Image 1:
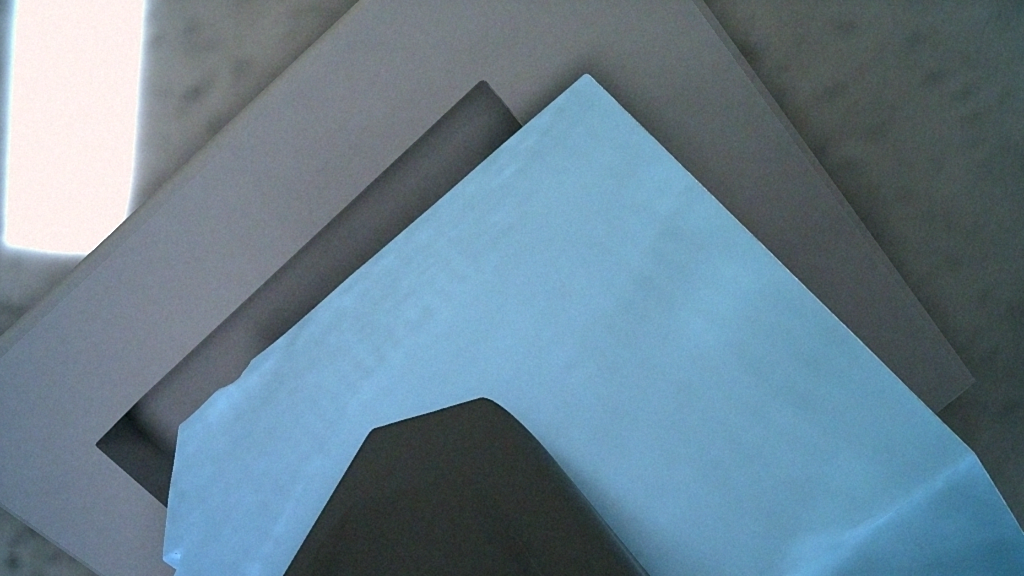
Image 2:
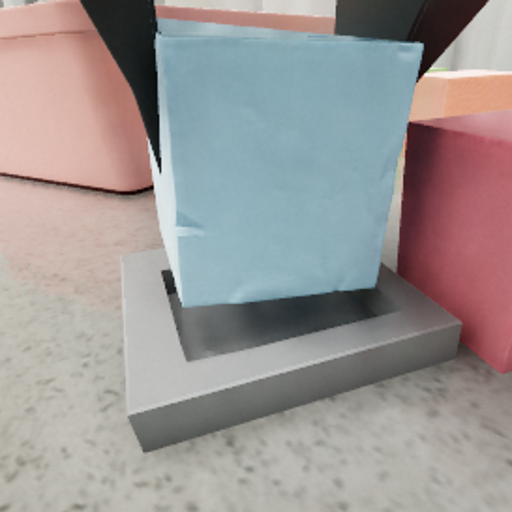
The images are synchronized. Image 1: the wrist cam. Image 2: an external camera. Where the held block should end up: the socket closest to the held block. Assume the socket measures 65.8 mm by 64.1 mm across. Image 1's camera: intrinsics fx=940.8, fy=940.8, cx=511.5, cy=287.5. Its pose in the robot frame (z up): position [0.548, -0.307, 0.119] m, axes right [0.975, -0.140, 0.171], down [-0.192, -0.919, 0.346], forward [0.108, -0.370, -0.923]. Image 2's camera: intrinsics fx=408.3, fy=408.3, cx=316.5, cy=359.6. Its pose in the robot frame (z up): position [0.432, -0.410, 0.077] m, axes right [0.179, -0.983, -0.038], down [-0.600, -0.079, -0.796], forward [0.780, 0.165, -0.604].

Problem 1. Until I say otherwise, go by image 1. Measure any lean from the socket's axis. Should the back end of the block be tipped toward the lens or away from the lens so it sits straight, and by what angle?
Toward the lens, 7°

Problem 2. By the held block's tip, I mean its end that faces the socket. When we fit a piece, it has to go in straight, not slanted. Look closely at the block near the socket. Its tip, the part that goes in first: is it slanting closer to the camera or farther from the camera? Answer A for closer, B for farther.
A

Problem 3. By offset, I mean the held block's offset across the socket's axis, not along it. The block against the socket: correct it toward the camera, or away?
away

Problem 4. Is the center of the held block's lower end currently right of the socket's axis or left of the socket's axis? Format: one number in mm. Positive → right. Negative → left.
10

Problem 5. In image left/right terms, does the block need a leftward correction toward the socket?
Yes

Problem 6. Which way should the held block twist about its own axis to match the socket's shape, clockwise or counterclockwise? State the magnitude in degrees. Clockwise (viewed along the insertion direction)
1° counterclockwise
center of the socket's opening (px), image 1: [463, 443]
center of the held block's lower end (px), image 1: [538, 422]
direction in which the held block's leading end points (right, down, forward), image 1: [-0.19, -0.46, 0.87]
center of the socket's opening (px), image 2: [268, 288]
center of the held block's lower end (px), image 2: [259, 256]
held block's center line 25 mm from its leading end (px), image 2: [259, 180]
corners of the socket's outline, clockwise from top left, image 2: [161, 270], [321, 240], [402, 310], [183, 366]
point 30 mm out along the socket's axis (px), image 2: [257, 196]
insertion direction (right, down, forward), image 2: [0.04, 0.80, 0.60]
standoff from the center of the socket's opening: 7 mm
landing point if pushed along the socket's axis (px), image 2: [262, 276]
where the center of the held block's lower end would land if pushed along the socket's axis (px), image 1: [527, 394]
